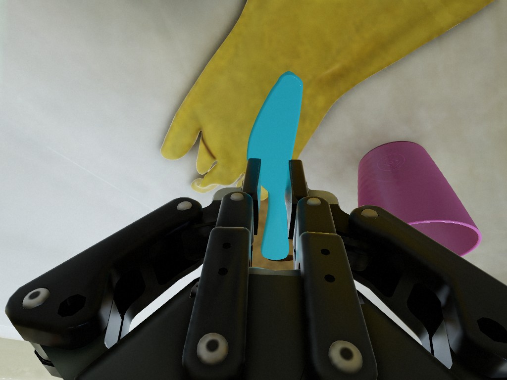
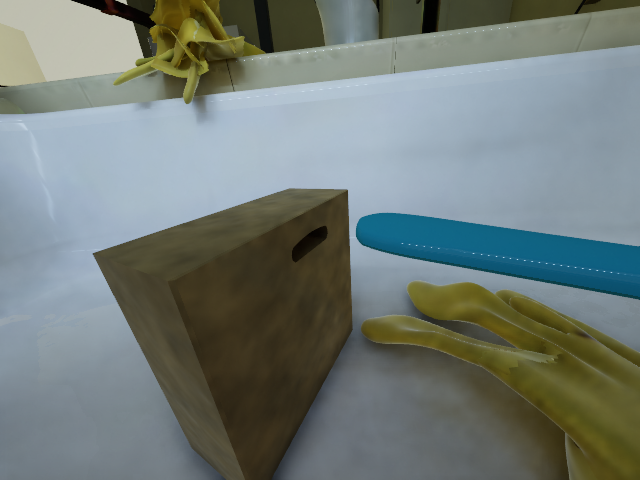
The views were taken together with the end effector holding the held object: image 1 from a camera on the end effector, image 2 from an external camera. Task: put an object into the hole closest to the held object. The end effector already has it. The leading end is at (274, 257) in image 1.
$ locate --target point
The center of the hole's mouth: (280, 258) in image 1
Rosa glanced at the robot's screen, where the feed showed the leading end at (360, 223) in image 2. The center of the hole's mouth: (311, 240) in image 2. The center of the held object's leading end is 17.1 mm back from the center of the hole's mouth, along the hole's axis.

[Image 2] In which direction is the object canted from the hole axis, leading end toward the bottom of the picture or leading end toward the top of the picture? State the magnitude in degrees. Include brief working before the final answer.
Leading end at (360, 223)
50 mm back along its center line: (588, 258)
If it were straight, that would be at (577, 244)
The difference has a component of 13.9 px toward the bottom of the picture
At about 4.8 px/mm, that's 13.9 / 4.8 = 2.9 mm
Its tail end leans asin(2.9 / 50) = 3° that way, so its leading end points toward the top of the picture
So: up, 3°
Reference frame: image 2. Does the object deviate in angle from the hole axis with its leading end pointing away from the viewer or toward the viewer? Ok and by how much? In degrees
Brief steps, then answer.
Leading end at (360, 223)
50 mm back along its center line: (588, 258)
If it were straight, that would be at (577, 244)
The difference has a component of 16.6 px toward the viewer
At about 2.52 px/mm, that's 16.6 / 2.52 = 6.6 mm
Its tail end leans asin(6.6 / 50) = 8° that way, so its leading end points away from the viewer
So: away, 8°
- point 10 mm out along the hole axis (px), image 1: (279, 253)
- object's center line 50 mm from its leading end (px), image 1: (275, 231)
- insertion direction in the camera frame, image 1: [0.18, 0.59, 0.79]
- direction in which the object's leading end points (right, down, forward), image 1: [0.04, 0.59, 0.81]
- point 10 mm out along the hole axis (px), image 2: (337, 244)
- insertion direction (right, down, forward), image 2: [-0.87, -0.12, 0.47]
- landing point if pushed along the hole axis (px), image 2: (315, 219)
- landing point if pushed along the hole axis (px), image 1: (276, 265)
